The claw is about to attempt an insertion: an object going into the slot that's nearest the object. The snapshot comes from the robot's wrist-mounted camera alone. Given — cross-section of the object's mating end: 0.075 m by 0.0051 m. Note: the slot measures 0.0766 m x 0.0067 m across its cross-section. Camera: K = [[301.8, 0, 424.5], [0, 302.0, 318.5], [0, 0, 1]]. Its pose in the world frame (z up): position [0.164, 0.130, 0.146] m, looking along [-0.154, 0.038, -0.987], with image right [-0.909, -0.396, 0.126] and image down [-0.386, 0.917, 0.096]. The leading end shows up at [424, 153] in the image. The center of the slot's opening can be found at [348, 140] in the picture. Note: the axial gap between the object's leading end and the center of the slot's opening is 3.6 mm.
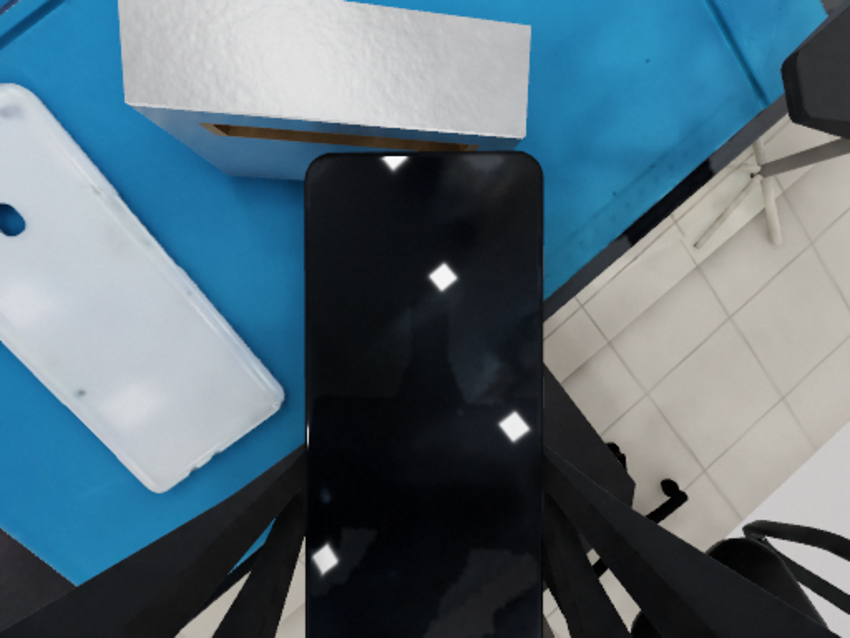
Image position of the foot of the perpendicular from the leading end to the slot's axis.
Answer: [348, 152]
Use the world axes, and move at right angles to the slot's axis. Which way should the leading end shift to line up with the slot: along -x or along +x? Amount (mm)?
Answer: 22.4 mm +x
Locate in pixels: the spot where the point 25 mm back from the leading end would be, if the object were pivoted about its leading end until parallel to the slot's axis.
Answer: [423, 234]
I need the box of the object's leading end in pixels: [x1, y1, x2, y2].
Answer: [325, 149, 524, 157]
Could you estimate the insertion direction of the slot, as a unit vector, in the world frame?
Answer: [0.38, -0.93, 0.00]
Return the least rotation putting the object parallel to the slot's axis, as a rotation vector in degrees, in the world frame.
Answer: [-4, -2, 0]
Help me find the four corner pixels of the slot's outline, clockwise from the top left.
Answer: [214, 124], [468, 144], [463, 154], [227, 135]
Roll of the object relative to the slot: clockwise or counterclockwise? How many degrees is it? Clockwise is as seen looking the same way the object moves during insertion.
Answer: 8.0° counterclockwise
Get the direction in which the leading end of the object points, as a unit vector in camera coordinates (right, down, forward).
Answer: [0.01, -1.00, -0.01]
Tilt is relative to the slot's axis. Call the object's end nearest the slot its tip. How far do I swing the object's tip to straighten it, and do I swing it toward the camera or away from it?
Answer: 4.8°, toward the camera
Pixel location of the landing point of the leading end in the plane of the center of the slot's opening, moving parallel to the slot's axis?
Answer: [425, 141]
